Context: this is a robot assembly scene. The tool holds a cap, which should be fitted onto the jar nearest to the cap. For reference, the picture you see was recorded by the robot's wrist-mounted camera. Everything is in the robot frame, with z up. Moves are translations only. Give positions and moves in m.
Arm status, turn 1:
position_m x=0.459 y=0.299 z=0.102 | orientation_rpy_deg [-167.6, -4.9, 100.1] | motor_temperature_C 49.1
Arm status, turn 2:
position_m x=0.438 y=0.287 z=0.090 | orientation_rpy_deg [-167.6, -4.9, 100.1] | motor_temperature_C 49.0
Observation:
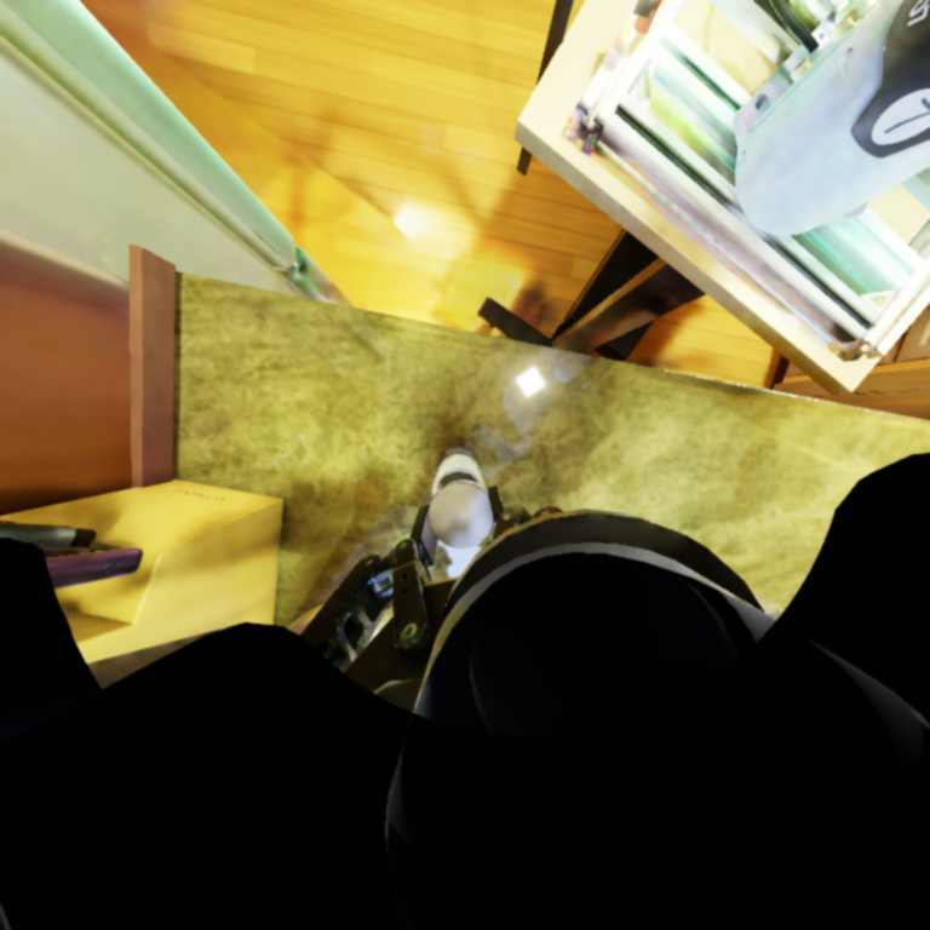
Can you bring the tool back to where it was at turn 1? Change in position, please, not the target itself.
x=0.021 y=0.012 z=0.012
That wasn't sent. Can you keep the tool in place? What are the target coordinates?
x=0.438 y=0.287 z=0.090
